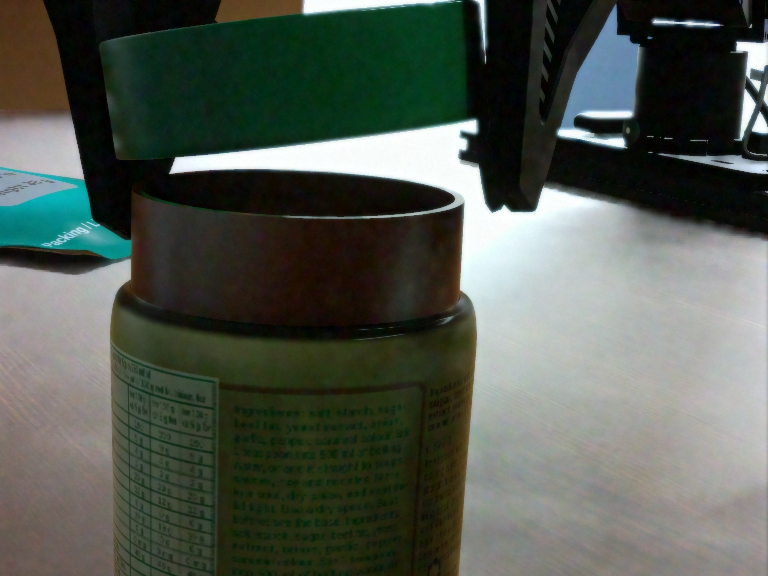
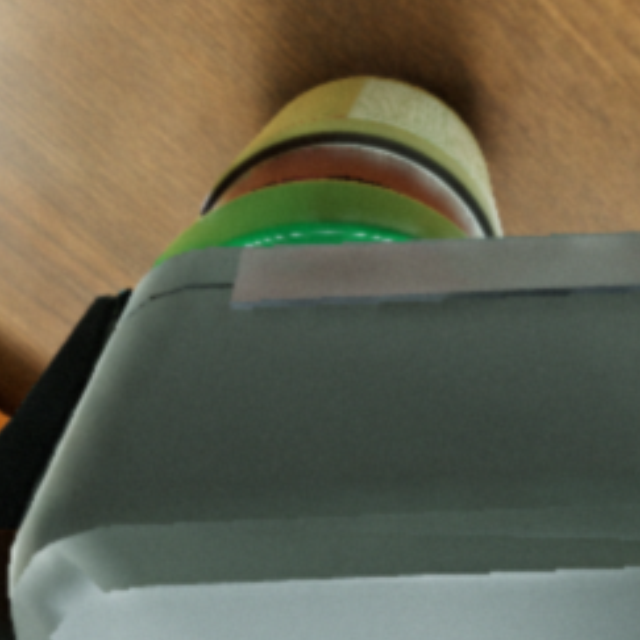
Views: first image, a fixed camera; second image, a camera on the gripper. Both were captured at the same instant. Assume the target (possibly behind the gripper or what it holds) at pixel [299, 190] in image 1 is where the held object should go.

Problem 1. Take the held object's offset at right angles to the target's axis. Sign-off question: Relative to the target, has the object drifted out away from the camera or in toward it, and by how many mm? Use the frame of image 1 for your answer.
Out away from the camera, 1.1 mm

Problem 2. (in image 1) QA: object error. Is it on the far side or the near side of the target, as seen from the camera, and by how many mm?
Far side, 1.1 mm

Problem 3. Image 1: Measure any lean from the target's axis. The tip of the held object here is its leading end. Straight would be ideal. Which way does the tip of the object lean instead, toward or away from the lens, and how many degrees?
Toward the lens, 3.9°

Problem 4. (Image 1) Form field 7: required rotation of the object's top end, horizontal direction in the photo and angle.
Right, 8.7°

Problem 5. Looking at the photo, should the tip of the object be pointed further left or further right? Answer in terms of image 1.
It should be pointed further left.
